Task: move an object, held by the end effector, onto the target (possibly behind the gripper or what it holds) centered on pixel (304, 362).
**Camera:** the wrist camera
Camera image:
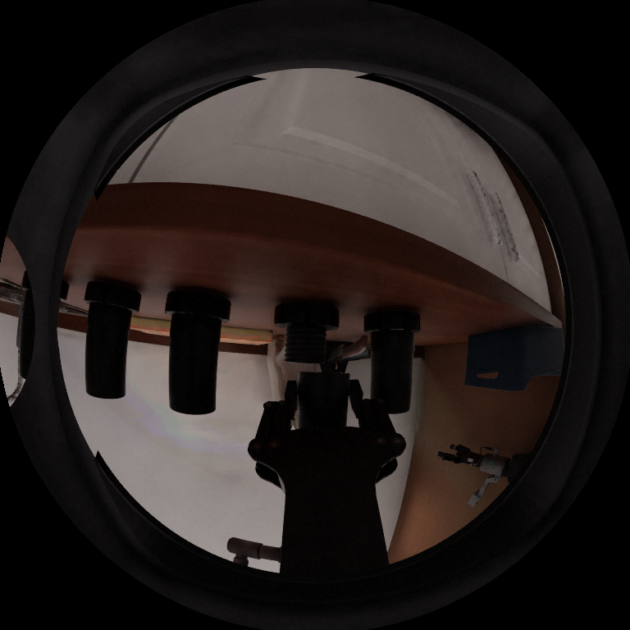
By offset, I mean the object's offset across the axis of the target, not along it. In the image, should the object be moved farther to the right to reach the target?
No
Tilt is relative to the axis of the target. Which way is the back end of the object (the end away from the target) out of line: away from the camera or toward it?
Toward it
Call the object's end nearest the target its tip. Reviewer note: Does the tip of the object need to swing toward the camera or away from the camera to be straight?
The tip needs to swing 4.2° toward the camera.
